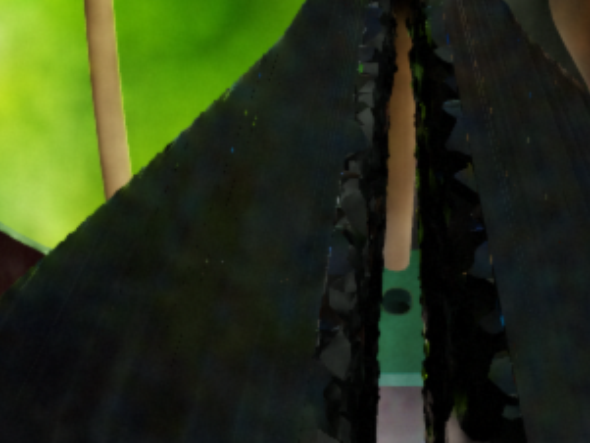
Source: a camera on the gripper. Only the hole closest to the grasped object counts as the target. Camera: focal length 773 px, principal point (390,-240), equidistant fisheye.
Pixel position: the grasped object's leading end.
(396,258)
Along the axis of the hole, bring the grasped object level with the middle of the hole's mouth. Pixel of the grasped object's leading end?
(395,287)
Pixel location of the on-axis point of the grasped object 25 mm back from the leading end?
(397,216)
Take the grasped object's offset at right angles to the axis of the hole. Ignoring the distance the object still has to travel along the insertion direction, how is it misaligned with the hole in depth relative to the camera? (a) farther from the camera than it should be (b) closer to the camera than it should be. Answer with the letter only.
a
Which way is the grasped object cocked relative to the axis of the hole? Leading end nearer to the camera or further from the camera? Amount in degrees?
0°
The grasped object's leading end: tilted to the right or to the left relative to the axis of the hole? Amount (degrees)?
0°
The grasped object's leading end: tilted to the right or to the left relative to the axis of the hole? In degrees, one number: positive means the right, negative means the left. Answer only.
0
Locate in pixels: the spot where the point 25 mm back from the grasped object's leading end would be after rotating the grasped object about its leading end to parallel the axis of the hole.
(396,215)
